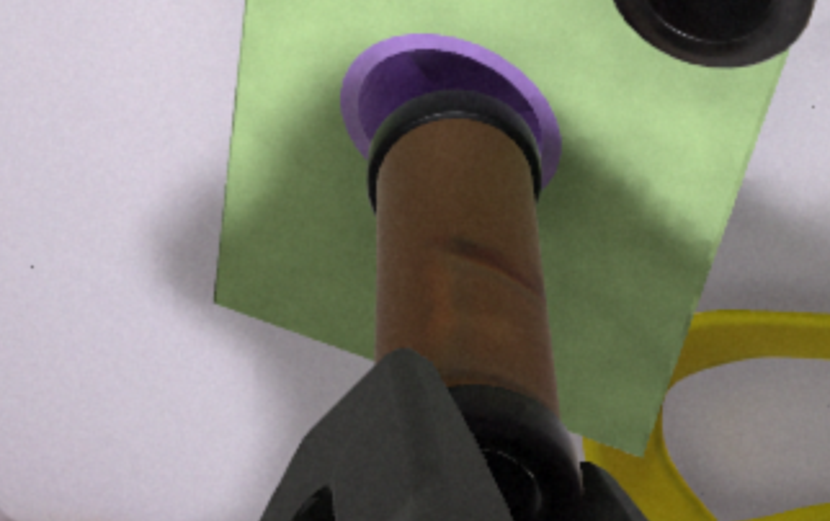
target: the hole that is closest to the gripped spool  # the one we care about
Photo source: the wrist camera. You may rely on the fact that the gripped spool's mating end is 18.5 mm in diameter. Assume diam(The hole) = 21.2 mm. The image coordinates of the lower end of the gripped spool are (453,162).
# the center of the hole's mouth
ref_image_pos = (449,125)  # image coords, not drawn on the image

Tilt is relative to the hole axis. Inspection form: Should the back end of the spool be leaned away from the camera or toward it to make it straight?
The back end should be leaned 19° away from the camera.
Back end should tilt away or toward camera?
away
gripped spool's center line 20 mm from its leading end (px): (460,265)
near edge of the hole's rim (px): (478,60)
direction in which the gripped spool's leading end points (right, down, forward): [-0.01, -0.42, 0.91]
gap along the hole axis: 5.3 mm
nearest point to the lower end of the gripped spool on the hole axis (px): (434,156)
